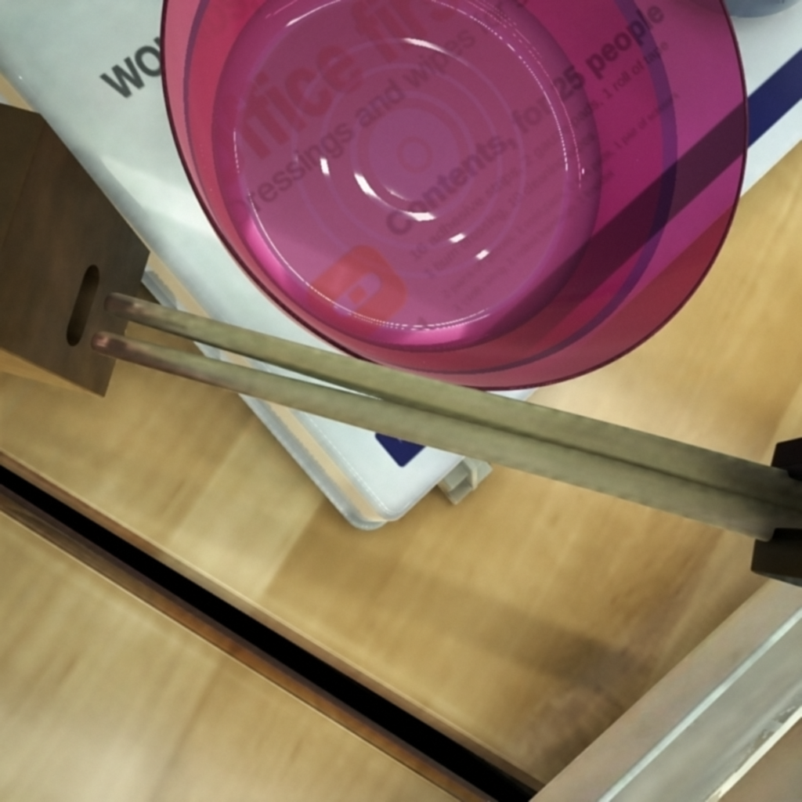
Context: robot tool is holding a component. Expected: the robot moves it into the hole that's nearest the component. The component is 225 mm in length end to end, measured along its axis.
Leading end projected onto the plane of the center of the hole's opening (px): (60, 310)
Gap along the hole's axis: 0.69 cm
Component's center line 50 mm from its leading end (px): (386, 400)
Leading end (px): (100, 320)

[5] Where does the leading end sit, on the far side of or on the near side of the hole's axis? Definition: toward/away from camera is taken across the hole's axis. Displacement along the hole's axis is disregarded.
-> Near side

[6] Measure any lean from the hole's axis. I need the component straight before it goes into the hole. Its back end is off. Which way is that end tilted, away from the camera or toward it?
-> Toward the camera.

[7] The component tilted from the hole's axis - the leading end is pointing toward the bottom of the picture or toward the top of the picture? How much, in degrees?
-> 0 degrees

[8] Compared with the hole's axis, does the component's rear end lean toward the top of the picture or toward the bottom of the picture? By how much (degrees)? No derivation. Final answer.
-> 0 degrees
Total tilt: 3 degrees
